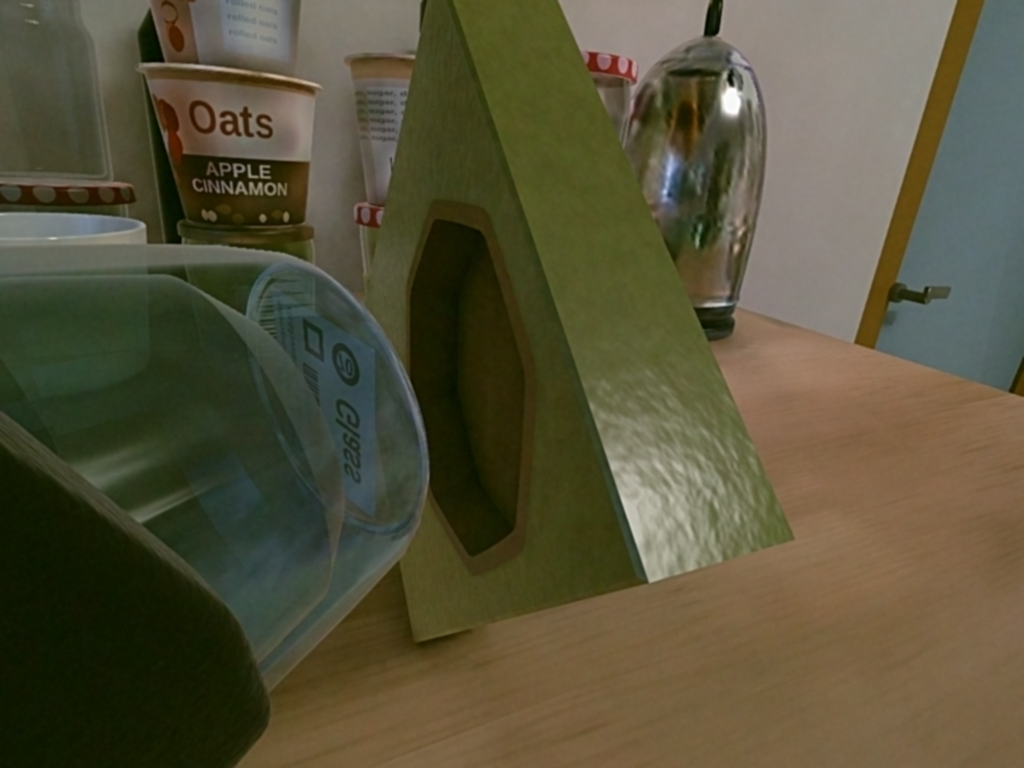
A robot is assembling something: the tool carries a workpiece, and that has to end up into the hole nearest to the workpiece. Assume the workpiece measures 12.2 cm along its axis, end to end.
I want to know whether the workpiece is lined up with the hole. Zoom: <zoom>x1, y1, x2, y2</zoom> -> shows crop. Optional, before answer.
<zoom>30, 110, 600, 680</zoom>
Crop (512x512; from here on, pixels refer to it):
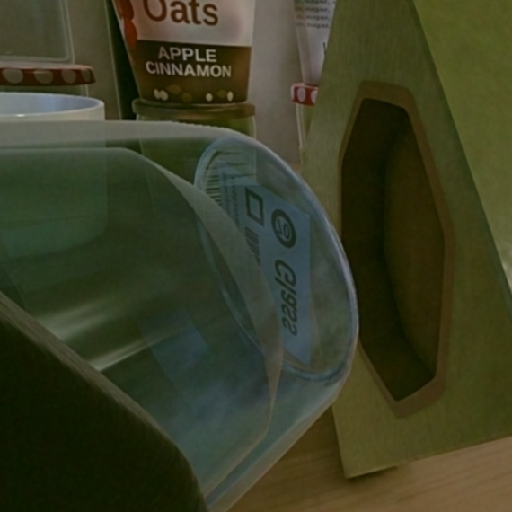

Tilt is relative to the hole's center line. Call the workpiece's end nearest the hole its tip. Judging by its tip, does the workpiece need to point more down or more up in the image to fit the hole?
down

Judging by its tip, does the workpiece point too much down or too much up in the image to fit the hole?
up

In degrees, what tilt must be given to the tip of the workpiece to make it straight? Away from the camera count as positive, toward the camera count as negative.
-21.8°

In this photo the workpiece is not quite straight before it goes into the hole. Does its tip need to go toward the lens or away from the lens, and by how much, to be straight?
Toward the lens, 21.8°
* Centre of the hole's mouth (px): (379, 249)
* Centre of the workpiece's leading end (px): (270, 262)
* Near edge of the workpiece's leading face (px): (343, 237)
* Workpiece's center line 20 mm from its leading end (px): (160, 311)
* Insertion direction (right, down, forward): [0.91, -0.09, 0.41]
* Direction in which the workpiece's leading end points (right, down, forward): [0.63, -0.35, 0.69]
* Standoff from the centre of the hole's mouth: 20.6 mm
